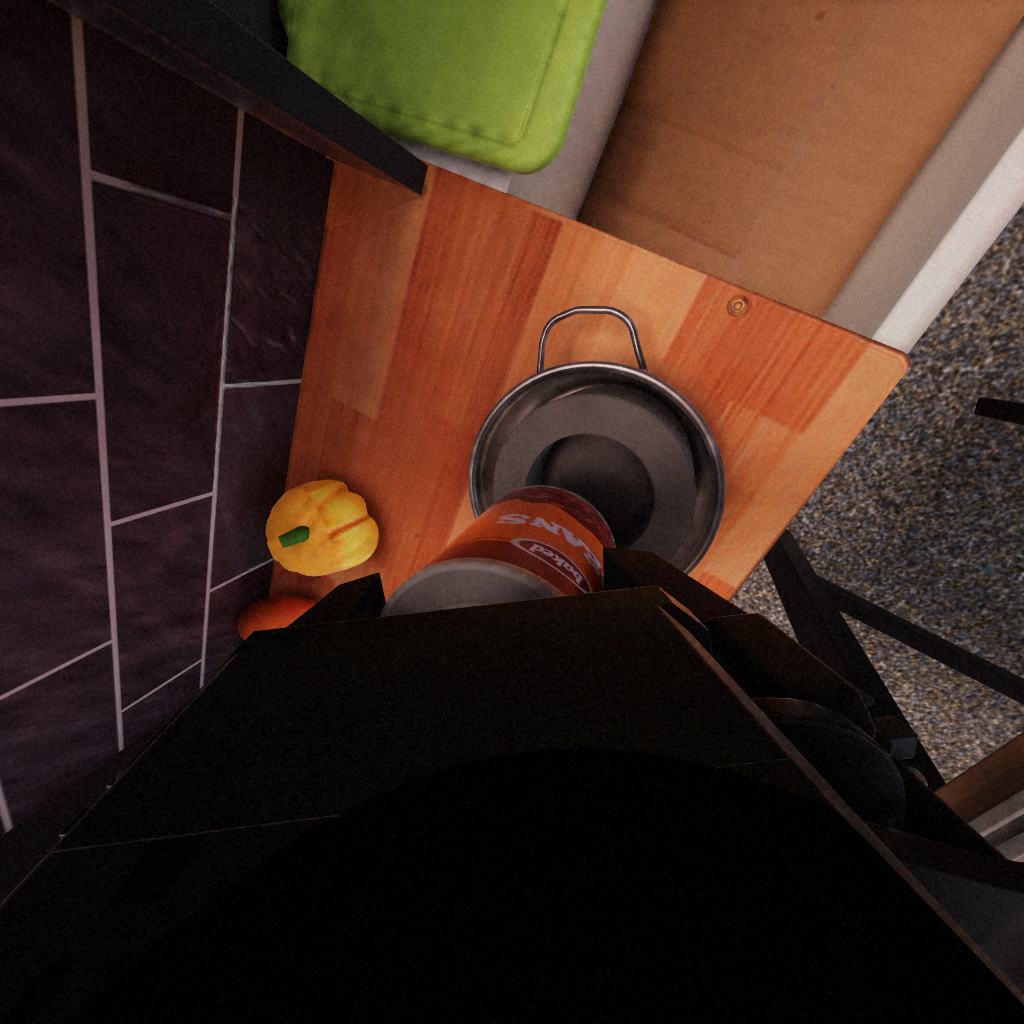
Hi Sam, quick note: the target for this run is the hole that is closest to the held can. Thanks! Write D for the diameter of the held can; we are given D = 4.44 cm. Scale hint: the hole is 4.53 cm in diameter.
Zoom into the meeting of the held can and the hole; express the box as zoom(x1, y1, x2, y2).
zoom(430, 420, 700, 690)
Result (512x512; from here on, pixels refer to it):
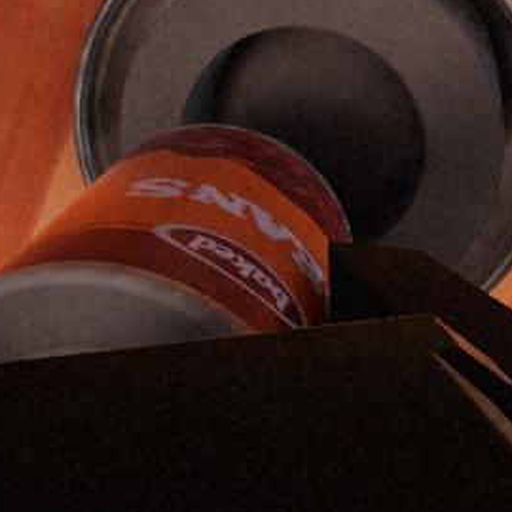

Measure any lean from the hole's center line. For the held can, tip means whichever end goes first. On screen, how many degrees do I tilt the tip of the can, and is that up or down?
4°, up

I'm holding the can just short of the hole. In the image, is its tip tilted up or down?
Down

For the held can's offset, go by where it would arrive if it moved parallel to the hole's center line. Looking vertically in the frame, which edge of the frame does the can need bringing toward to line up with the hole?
The top edge

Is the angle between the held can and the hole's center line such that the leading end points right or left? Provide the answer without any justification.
Left

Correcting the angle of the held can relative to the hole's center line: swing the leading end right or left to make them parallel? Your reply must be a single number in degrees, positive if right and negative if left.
5

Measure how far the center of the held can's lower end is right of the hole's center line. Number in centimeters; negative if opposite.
-0.80

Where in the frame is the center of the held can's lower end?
(216, 254)

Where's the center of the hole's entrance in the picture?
(296, 148)

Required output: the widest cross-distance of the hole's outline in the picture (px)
248 px

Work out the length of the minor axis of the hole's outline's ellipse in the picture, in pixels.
231 px

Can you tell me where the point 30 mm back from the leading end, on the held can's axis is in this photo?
(174, 336)

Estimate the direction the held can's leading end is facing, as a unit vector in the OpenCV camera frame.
[0.25, -0.27, 0.93]

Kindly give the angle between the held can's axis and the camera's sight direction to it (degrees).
24°

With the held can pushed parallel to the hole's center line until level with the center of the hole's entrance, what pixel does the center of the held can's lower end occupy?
(251, 200)

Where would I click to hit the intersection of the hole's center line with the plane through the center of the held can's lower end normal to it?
(266, 196)

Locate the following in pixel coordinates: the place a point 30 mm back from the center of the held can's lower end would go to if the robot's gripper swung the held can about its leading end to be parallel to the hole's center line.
(155, 346)
